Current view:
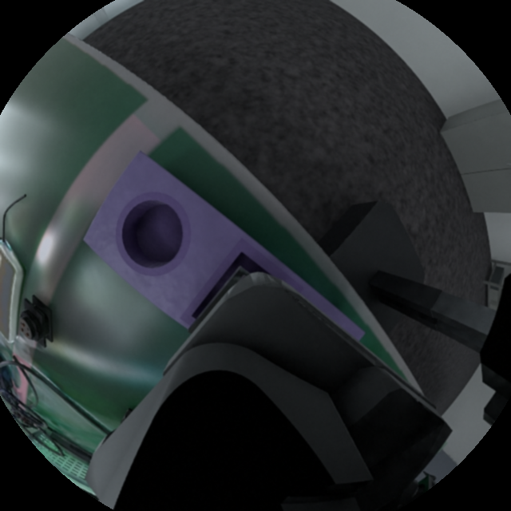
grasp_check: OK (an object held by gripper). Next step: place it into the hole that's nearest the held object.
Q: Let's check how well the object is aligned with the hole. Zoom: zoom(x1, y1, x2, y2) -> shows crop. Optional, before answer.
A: zoom(140, 170, 350, 380)
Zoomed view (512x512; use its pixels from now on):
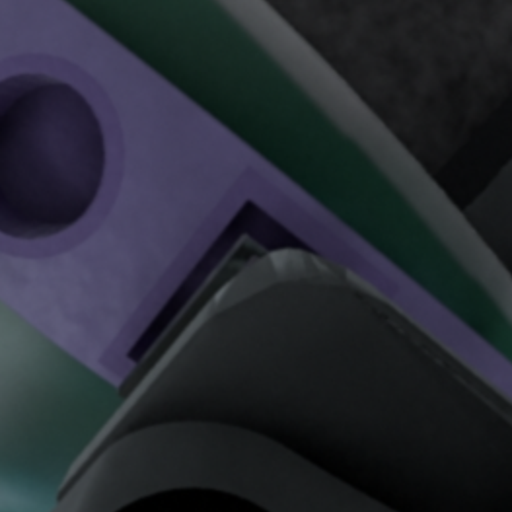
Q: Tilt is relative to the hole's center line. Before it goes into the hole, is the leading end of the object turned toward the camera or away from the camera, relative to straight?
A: toward
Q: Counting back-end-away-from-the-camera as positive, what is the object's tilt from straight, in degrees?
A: 7 degrees
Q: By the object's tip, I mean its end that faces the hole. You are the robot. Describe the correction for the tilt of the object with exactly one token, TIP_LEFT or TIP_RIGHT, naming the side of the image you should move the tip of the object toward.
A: TIP_RIGHT
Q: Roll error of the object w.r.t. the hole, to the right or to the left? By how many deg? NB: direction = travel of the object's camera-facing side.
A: 1° right
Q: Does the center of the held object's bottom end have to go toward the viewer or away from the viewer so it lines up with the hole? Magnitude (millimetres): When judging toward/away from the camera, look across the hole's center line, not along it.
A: 5 mm toward
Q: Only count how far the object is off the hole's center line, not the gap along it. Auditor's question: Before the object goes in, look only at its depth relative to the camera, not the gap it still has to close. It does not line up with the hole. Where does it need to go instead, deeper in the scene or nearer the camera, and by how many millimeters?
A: Nearer the camera, 5 mm
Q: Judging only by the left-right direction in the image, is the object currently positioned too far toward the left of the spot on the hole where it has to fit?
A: Yes
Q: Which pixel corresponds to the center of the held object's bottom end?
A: (242, 357)
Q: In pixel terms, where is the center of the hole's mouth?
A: (248, 328)
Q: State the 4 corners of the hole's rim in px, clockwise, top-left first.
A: (248, 198), (372, 295), (250, 435), (125, 355)
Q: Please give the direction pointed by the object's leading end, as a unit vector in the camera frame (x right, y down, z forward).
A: [-0.21, -0.24, 0.95]
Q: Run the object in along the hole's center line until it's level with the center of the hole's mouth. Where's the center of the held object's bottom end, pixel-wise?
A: (240, 345)
